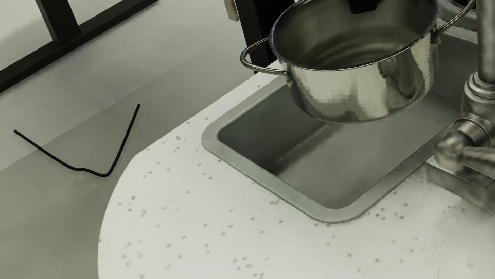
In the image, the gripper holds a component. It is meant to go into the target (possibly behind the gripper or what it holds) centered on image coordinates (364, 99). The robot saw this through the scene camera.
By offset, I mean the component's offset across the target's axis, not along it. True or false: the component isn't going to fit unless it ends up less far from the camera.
False

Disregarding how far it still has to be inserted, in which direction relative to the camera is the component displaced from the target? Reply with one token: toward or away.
toward

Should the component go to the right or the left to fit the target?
It should go to the left.

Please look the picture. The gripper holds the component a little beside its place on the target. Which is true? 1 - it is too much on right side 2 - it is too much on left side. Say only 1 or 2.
1

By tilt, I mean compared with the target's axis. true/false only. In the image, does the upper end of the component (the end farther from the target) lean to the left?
true

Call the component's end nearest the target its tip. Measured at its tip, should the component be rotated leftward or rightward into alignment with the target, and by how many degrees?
Leftward, 2°
